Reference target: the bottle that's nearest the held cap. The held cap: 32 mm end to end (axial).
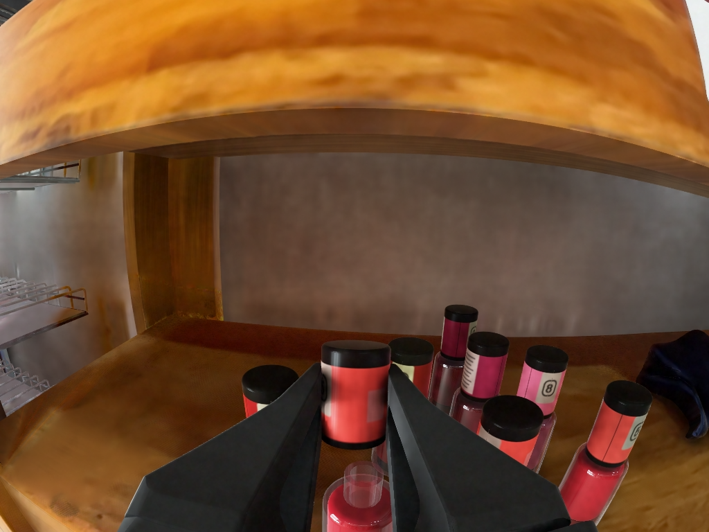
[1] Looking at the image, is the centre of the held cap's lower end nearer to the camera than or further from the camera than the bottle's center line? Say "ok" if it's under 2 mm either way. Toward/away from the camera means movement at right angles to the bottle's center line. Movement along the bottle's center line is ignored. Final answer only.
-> further
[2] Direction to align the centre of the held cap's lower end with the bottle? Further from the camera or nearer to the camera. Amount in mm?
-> 7.8 mm nearer
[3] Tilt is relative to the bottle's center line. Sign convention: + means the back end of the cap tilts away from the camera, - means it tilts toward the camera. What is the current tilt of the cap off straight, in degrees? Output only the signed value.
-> +15
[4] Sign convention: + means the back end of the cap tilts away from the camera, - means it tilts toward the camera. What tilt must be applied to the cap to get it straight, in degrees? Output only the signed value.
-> -15
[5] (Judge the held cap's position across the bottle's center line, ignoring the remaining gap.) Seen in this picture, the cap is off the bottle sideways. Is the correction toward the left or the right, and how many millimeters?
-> Toward the right, 4.2 mm
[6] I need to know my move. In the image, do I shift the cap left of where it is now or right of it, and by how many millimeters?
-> Right of it, 4.2 mm
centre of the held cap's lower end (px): [353, 436]
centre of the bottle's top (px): [363, 473]
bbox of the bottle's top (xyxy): [343, 460, 383, 487]
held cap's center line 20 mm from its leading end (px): [355, 380]
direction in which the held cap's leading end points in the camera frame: [-0.03, 1.00, -0.07]
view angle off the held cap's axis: 66°
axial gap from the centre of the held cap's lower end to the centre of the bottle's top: 10.2 mm
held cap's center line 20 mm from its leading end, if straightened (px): [355, 386]
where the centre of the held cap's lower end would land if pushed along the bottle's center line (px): [352, 457]
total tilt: 15°
